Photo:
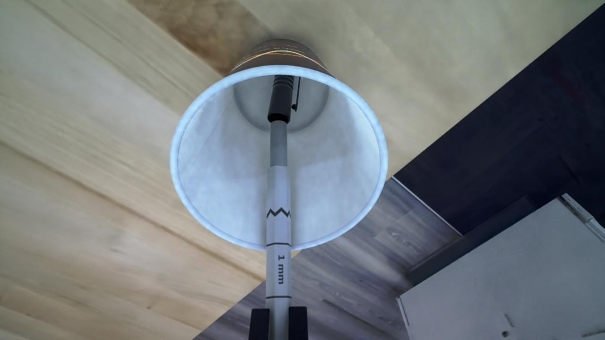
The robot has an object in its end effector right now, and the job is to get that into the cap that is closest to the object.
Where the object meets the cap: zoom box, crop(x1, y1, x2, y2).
crop(230, 100, 330, 200)
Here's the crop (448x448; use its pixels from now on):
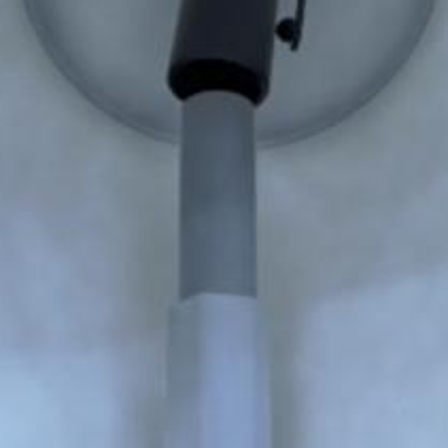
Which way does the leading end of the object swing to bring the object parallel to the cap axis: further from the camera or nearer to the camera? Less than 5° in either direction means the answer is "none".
none
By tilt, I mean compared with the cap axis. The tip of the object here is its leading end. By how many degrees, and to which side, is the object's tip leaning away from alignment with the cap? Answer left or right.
6 degrees, left
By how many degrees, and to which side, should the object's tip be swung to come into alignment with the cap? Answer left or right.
6 degrees, right
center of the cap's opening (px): [217, 87]
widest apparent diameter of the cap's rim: 86 px
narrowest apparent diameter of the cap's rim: 47 px
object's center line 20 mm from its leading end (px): [217, 260]
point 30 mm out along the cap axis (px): [187, 312]
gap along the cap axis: 3 mm
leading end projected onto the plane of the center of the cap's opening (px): [220, 89]
